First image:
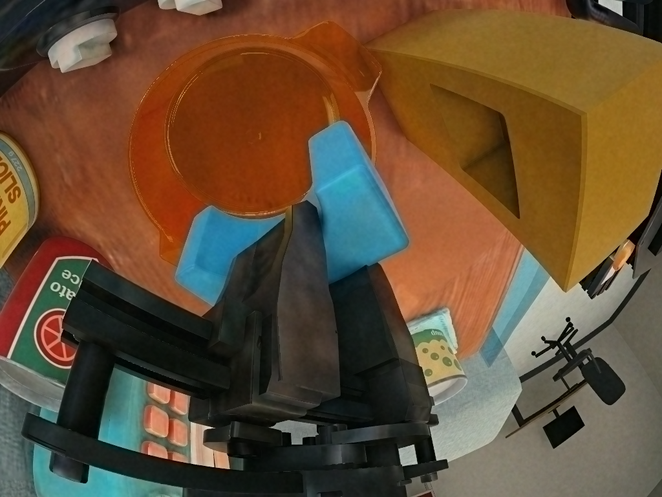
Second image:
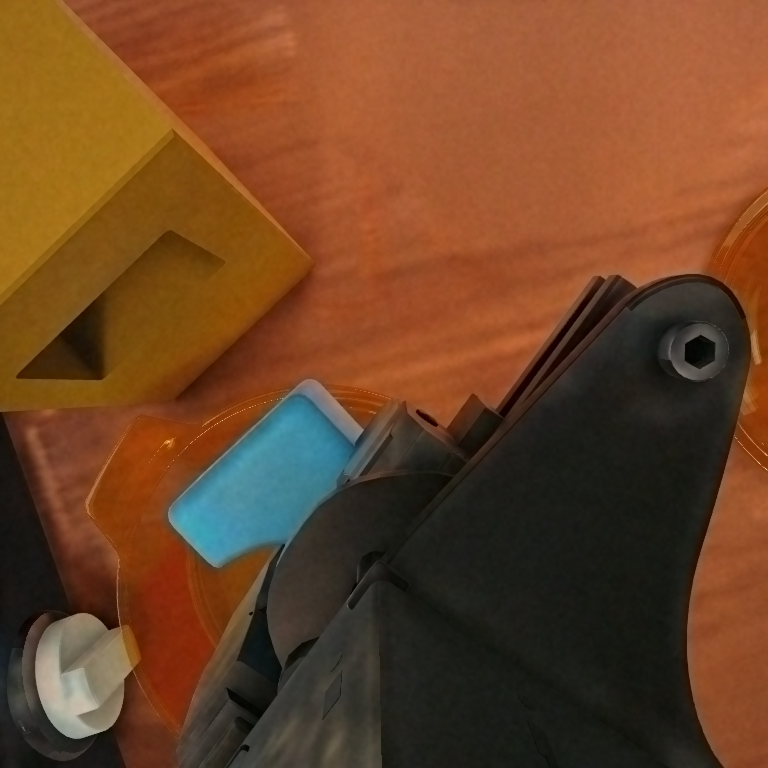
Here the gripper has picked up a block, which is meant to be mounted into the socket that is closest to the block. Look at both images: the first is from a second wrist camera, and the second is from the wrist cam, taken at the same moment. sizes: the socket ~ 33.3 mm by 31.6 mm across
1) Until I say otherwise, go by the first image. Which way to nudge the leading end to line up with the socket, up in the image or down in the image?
Down
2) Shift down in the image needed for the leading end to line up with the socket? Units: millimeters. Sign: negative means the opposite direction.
+7.2
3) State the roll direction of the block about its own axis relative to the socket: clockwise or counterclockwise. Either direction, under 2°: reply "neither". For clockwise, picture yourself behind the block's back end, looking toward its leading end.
neither
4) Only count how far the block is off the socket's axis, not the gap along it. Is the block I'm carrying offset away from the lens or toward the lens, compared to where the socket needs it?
It's offset away from the lens.
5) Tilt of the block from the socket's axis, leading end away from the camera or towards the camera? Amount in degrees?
6° towards
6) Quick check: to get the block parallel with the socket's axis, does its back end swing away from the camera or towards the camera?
Towards
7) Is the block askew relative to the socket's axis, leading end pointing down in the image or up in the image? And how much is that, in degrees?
5° down
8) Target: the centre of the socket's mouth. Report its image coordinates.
(477, 148)
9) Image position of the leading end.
(378, 178)
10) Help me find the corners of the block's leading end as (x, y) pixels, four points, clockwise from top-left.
(344, 117), (386, 187), (412, 246), (365, 163)
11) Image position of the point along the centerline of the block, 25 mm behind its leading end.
(304, 218)
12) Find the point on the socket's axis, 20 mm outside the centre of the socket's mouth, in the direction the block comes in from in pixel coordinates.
(418, 185)
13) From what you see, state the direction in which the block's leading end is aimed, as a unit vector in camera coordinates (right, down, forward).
[0.85, -0.43, -0.30]
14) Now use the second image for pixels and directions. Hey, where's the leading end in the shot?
(242, 437)
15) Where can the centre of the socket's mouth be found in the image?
(131, 313)
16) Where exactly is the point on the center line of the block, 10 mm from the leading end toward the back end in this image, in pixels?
(280, 477)
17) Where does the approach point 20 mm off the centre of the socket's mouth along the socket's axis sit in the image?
(208, 399)
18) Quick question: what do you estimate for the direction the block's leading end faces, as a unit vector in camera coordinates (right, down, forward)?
[-0.68, -0.73, -0.08]
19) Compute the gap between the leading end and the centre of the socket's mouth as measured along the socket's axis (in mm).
27.6
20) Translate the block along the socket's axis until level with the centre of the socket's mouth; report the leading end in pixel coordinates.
(142, 326)
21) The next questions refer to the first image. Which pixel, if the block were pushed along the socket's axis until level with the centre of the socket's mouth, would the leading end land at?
(456, 130)
